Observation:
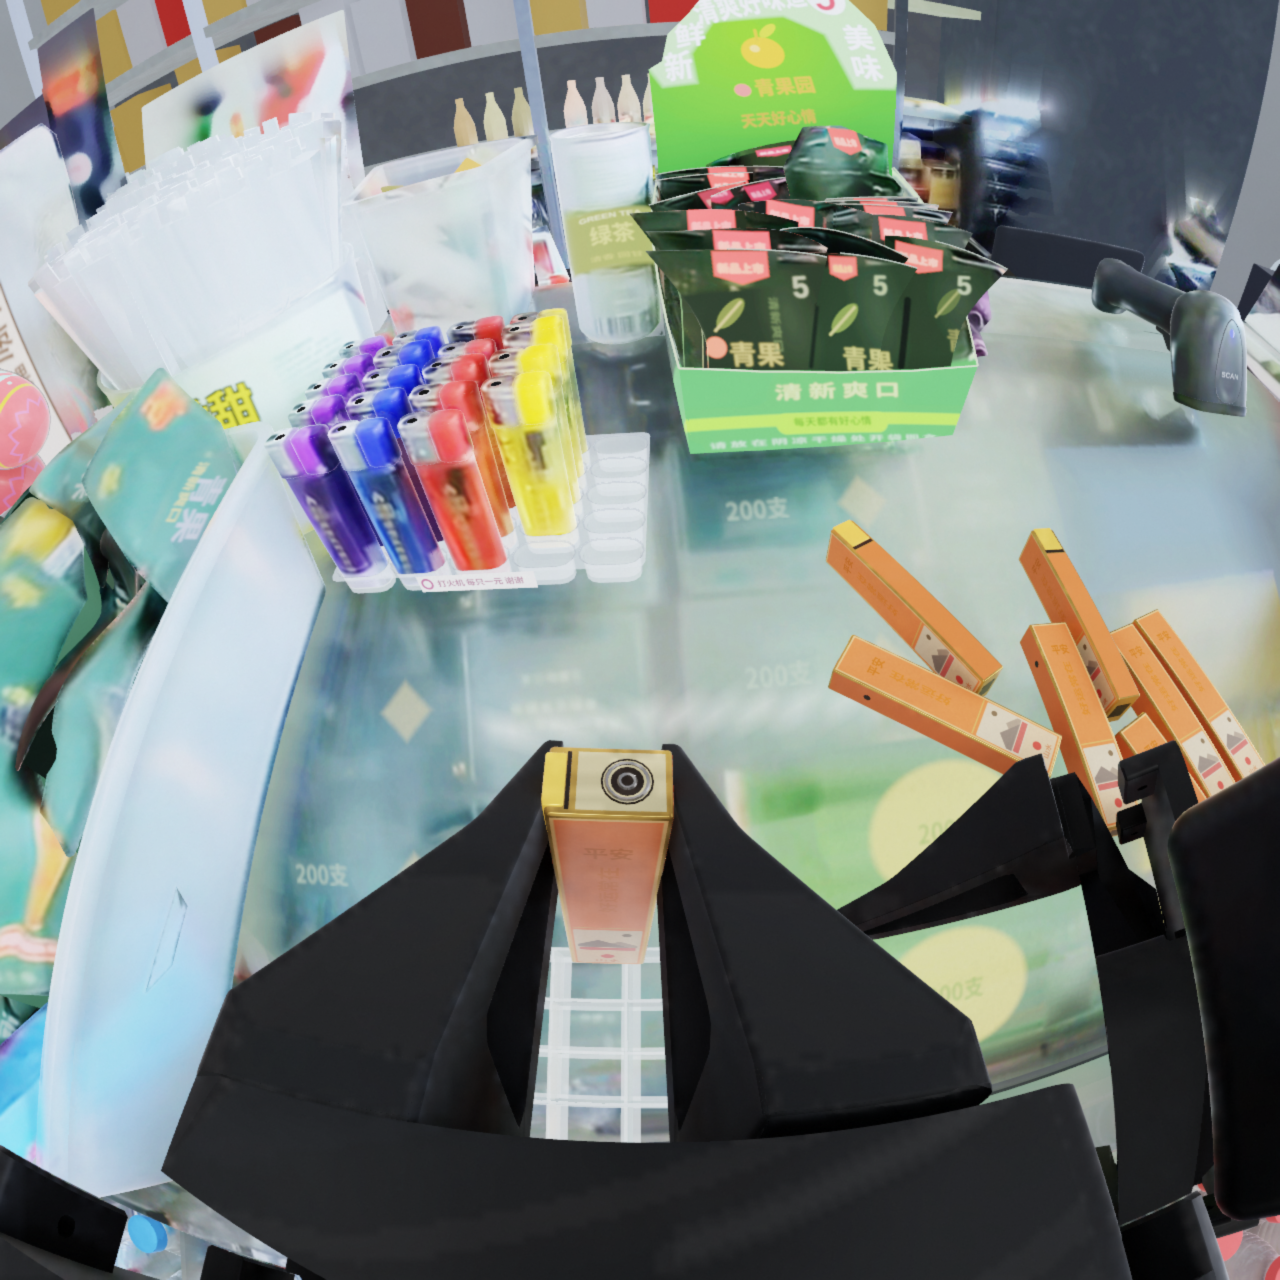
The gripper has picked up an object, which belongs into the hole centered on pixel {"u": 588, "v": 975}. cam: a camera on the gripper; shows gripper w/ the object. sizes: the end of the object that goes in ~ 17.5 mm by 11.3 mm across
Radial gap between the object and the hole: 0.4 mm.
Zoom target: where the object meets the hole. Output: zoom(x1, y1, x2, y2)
zoom(510, 830, 760, 1080)
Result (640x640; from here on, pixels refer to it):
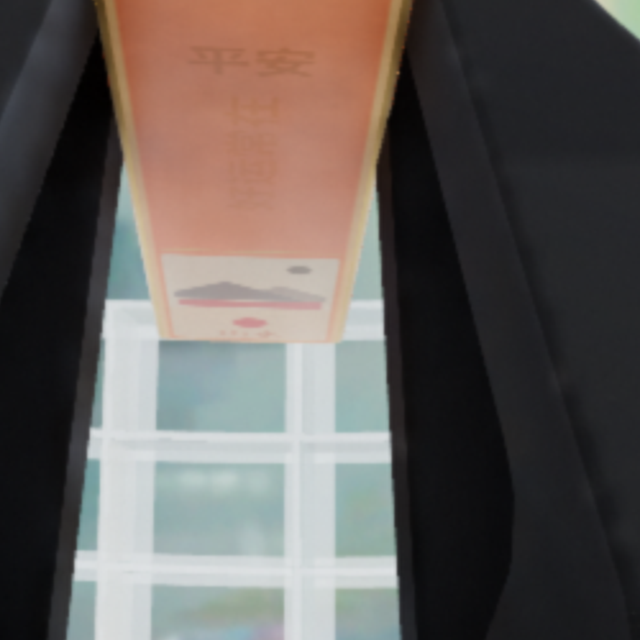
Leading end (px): [251, 288]
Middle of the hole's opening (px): [202, 371]
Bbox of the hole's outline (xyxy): [112, 309, 292, 432]
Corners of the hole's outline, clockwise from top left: [115, 310], [291, 309], [292, 432], [112, 431]
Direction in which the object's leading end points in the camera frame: [-0.04, 0.67, 0.74]
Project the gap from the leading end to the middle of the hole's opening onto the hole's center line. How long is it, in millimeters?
Unclear when looking along the axis: probably 2 to 21 mm. A look from the side would help.
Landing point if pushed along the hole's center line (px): [265, 308]
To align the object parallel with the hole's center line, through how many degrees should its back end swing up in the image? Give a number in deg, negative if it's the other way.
-6
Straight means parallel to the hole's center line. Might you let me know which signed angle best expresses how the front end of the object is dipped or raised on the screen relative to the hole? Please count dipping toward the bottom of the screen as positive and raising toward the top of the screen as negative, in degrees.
+6°
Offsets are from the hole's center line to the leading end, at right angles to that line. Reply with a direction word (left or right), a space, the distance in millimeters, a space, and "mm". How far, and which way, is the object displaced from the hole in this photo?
right 6 mm
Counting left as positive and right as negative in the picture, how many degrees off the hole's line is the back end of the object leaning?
-7°
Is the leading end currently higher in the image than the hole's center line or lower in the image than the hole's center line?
Higher
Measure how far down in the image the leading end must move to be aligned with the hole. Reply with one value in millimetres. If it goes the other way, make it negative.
7
